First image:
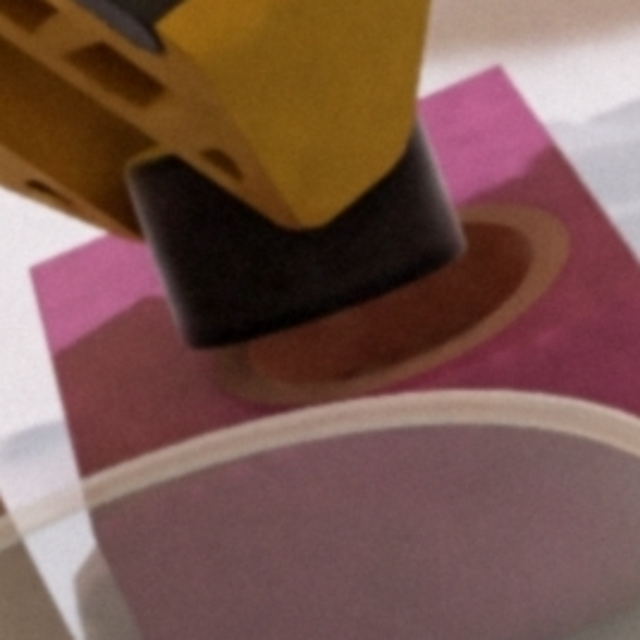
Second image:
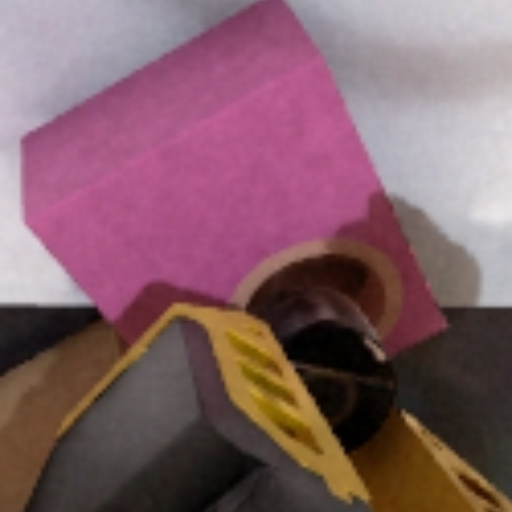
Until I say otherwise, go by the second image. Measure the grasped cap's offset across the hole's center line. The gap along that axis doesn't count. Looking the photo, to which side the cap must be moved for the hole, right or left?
Right
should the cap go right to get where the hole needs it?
yes
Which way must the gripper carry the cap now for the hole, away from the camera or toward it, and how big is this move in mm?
Toward the camera, 4.0 mm.
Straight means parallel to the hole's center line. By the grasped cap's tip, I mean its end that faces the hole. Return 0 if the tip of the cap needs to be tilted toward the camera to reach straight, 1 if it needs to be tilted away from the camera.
0
